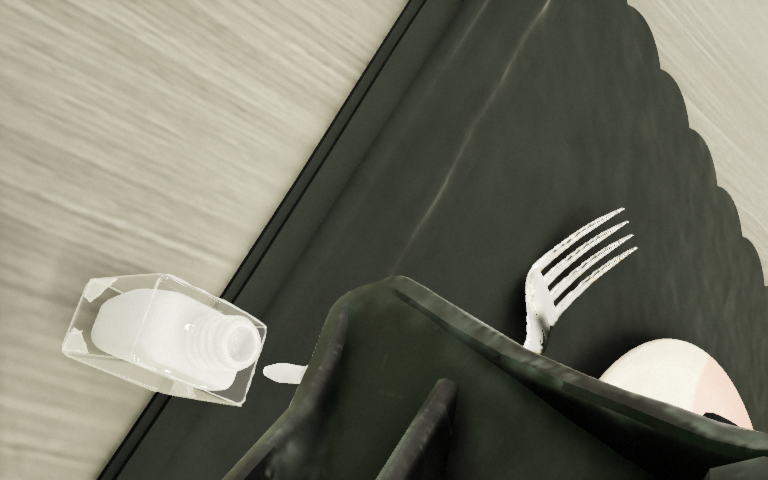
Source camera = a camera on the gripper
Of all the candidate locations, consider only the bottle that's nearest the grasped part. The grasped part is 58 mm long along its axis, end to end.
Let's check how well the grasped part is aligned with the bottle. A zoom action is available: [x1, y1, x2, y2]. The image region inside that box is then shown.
[130, 270, 320, 460]
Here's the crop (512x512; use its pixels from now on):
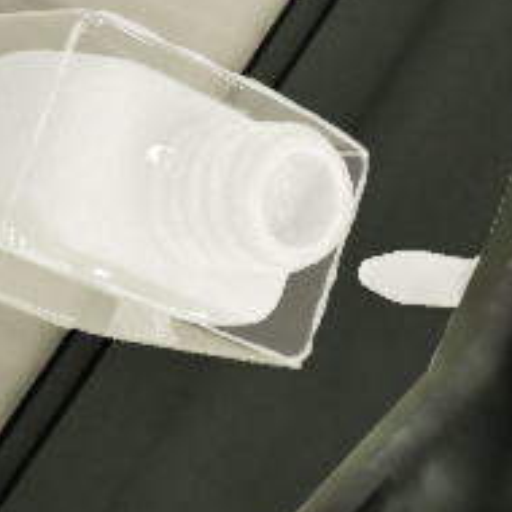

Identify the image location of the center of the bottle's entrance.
(302, 199)

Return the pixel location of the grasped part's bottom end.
(371, 272)

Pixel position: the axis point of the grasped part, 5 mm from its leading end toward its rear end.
(416, 277)

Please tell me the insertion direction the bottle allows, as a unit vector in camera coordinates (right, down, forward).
[-0.73, 0.04, 0.69]

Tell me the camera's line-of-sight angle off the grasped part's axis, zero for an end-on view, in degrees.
39 degrees

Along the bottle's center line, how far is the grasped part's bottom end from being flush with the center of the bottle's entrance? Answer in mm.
15 mm

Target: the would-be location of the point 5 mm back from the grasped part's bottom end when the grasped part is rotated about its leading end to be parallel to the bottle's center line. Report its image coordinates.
(417, 276)

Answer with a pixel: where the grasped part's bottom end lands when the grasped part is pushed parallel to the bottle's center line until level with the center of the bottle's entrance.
(245, 261)

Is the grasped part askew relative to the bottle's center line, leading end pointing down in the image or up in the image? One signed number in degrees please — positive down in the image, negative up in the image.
-1

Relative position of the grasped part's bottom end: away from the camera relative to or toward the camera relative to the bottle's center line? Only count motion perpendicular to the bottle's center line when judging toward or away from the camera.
Toward

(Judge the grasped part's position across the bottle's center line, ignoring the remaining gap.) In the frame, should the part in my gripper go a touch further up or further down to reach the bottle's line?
up

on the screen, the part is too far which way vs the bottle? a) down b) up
a

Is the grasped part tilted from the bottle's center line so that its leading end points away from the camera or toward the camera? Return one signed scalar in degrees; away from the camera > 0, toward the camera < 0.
1
